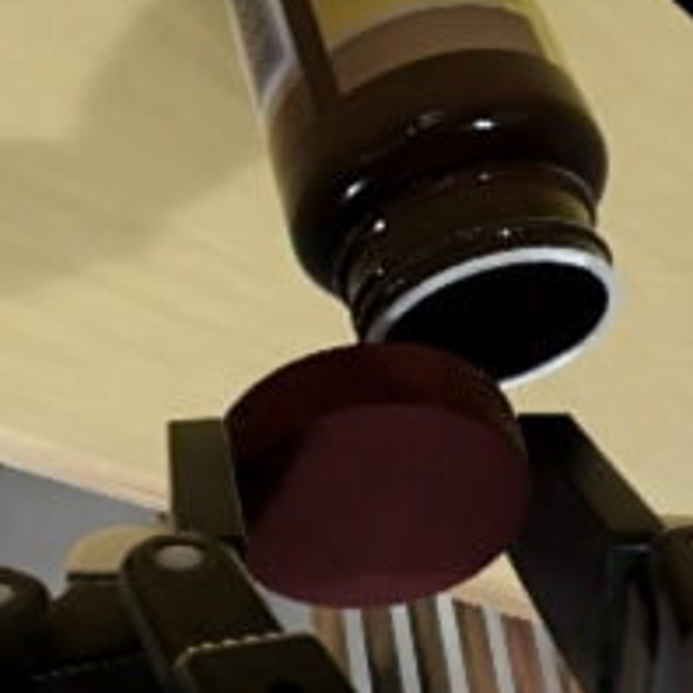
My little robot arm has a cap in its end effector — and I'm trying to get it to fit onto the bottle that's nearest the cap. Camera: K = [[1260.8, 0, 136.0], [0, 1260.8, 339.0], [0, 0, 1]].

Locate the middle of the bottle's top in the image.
(492, 331)
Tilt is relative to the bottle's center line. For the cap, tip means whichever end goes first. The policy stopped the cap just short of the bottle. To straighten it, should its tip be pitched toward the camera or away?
Its tip should be pitched toward the camera.
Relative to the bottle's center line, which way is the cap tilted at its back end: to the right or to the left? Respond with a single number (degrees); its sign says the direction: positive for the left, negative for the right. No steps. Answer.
2
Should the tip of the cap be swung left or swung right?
It should be swung left.
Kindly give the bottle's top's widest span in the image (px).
266 px
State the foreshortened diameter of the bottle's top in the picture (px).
128 px
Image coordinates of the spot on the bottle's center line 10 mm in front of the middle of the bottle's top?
(515, 393)
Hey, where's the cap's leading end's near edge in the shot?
(322, 348)
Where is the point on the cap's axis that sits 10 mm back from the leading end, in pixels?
(373, 512)
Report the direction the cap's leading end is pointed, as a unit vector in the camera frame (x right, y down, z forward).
[-0.01, -0.66, 0.75]
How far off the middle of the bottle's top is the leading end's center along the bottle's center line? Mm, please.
13.1 mm
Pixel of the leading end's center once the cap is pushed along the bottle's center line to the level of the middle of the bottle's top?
(339, 374)
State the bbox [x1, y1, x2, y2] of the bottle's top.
[366, 251, 622, 399]
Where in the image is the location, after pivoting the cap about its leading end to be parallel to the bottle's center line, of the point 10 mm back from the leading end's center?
(380, 522)
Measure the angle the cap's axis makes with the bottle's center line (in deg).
17°
